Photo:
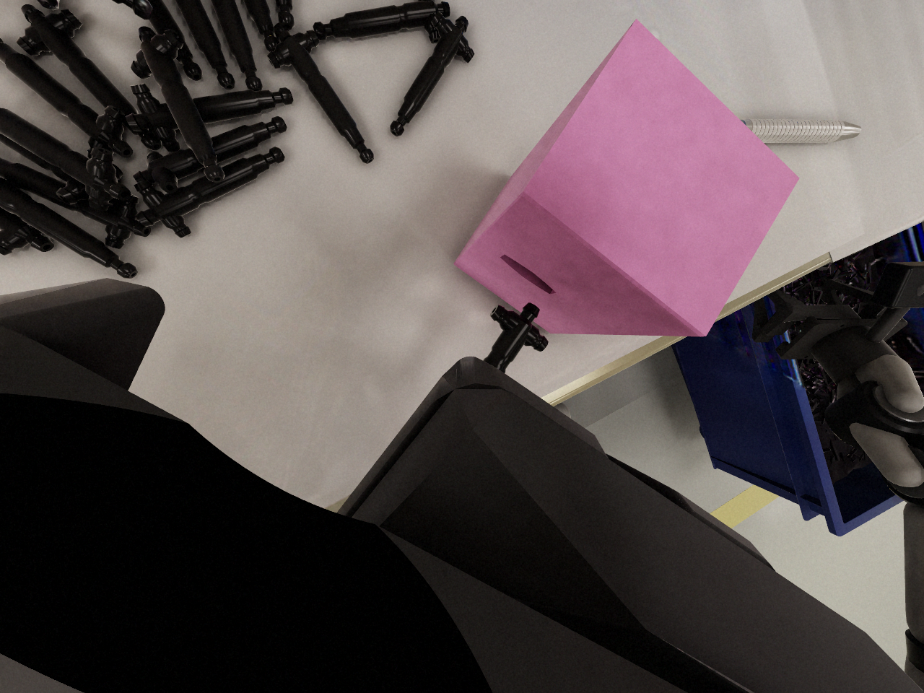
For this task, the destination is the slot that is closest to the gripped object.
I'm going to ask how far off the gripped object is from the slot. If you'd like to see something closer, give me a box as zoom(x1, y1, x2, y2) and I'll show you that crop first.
zoom(470, 210, 650, 390)
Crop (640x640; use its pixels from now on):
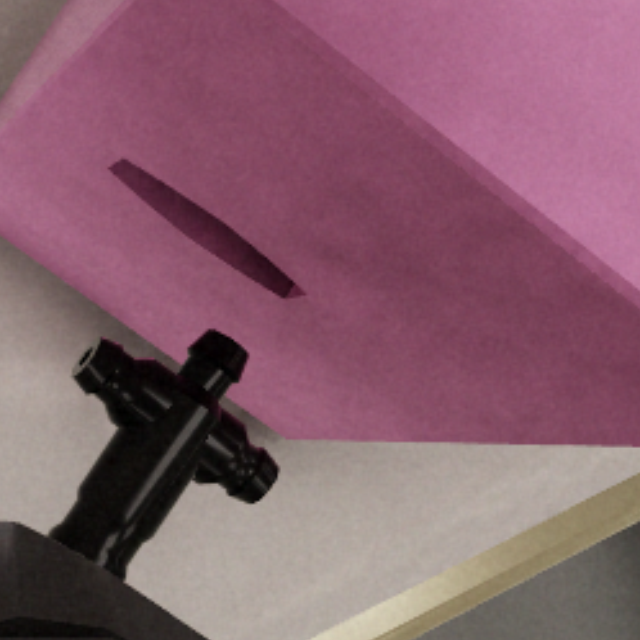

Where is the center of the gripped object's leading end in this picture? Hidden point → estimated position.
(227, 343)

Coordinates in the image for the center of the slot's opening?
(206, 231)

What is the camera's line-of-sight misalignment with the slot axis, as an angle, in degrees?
71

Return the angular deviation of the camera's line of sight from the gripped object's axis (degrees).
76

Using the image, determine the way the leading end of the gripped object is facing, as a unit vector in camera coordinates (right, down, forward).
[0.56, -0.83, 0.04]

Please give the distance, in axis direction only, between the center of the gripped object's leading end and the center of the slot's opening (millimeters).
8.7

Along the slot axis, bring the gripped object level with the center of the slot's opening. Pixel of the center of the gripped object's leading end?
(276, 266)

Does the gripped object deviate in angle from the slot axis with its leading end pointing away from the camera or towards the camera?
towards

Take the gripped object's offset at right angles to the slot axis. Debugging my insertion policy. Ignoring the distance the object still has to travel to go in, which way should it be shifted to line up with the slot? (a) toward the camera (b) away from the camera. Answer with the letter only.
b

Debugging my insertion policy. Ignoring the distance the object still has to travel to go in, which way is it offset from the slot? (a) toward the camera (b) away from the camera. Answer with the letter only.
a
